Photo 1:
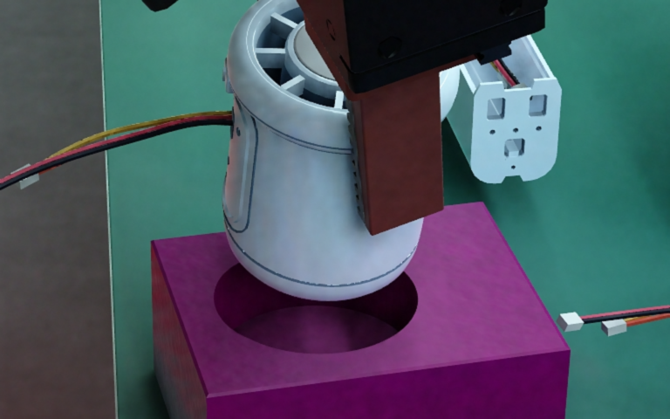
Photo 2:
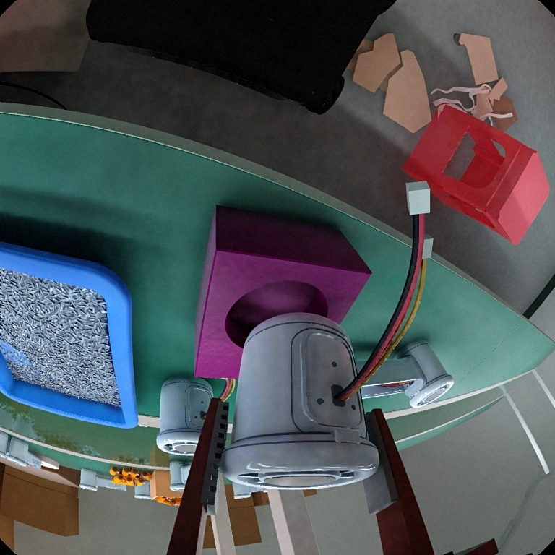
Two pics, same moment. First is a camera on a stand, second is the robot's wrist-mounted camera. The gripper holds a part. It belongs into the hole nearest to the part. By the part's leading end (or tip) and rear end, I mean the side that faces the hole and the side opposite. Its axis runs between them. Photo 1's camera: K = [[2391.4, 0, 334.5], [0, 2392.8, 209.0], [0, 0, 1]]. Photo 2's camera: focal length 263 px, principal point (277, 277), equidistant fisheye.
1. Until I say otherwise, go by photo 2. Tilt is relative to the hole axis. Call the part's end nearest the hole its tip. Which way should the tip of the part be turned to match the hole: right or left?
Left
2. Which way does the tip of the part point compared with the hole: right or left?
Right
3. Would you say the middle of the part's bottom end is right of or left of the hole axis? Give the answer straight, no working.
Right
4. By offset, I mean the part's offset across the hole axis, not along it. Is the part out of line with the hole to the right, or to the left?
right
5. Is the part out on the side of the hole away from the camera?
Yes
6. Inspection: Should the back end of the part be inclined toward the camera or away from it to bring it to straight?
The back end should be inclined 5° away from the camera.
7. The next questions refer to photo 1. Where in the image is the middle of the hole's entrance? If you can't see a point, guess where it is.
(315, 296)
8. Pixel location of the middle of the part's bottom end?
(319, 237)
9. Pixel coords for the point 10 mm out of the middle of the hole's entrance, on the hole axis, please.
(316, 263)
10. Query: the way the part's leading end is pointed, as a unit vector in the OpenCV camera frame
[-0.10, 0.72, 0.68]
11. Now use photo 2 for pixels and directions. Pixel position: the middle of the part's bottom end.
(297, 345)
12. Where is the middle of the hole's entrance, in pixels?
(278, 321)
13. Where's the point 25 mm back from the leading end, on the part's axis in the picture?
(298, 391)
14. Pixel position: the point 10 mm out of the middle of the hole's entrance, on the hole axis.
(282, 337)
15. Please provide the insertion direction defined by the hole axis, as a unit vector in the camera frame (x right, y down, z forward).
[-0.20, -0.62, 0.76]
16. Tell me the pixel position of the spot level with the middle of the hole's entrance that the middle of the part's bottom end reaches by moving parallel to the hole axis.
(291, 326)
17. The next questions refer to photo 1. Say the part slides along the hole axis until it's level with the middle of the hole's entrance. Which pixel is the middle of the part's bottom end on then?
(319, 278)
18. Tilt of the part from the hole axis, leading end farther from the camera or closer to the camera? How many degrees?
12° farther
